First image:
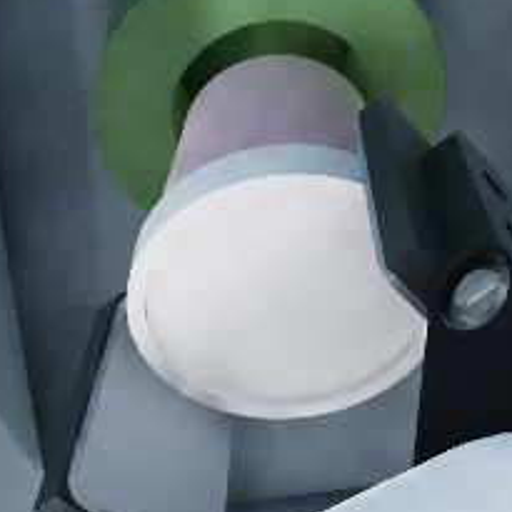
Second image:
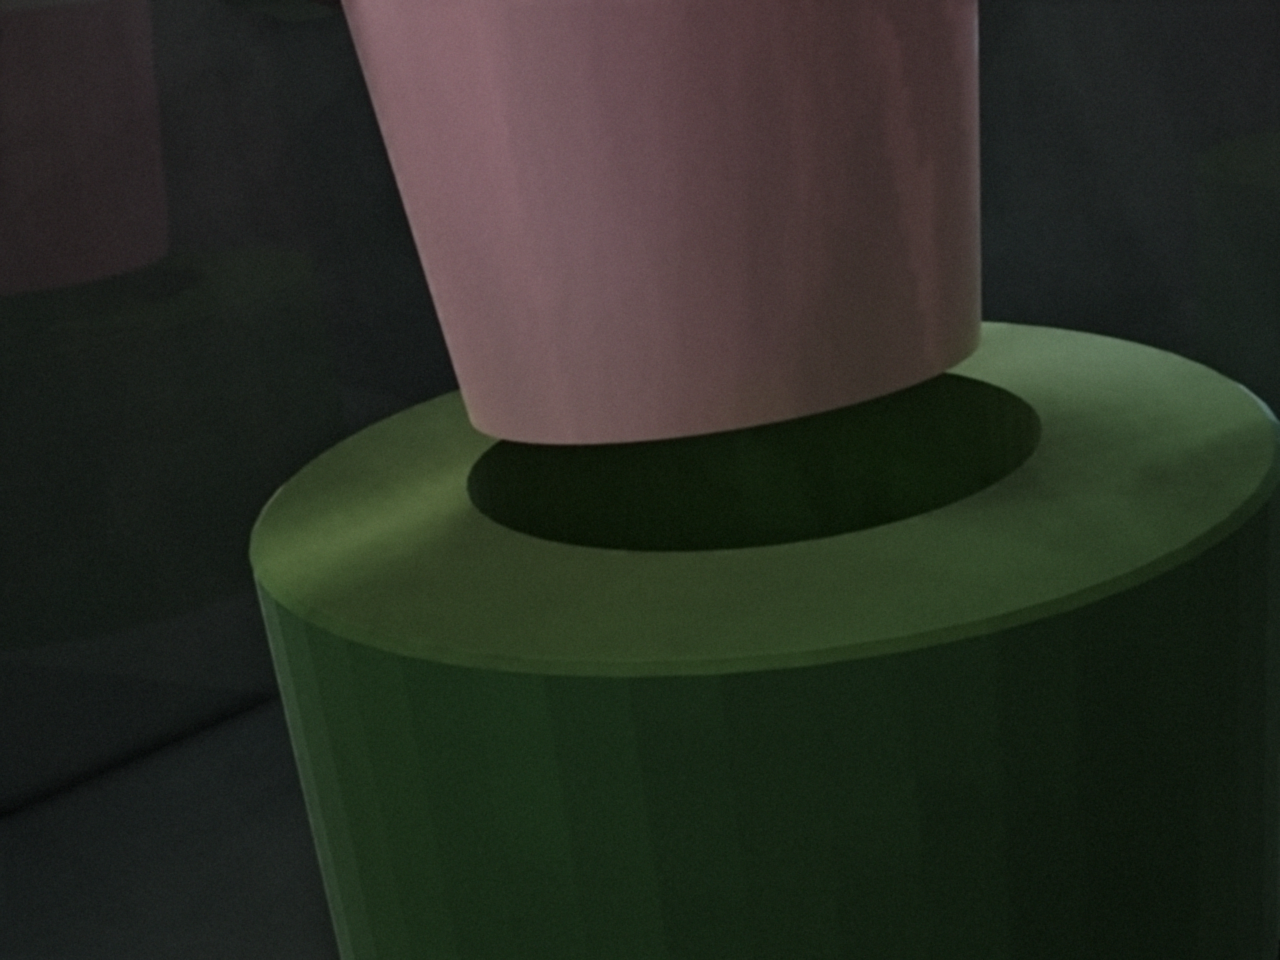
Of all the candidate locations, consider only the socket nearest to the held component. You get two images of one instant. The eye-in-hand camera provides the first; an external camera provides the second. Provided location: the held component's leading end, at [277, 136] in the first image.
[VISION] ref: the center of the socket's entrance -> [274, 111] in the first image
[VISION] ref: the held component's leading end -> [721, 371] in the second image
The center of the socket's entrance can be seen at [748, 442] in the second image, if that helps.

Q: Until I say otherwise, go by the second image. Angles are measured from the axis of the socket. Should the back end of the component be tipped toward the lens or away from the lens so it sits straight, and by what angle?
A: Toward the lens, 4°
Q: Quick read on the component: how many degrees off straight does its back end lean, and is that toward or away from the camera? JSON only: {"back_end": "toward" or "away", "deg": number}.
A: {"back_end": "away", "deg": 4}
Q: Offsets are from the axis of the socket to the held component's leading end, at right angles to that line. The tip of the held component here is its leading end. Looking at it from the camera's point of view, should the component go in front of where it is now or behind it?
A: behind
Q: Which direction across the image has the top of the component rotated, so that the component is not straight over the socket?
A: Left
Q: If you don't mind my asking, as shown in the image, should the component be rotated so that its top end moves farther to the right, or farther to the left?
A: Its top end should move 3° farther to the right.
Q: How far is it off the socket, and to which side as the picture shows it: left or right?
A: 1.6 mm to the left
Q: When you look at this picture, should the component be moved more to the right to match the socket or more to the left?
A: right
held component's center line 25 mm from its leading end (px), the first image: [282, 208]
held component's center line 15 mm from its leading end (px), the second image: [694, 197]
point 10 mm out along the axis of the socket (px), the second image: [736, 332]
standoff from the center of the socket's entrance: 7.1 mm
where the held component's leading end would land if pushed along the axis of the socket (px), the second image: [730, 448]
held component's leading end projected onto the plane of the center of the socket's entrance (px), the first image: [274, 119]
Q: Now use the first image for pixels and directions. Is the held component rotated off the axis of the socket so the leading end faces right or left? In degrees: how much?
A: 4 degrees right
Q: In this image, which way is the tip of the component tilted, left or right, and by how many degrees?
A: Right, 4 degrees
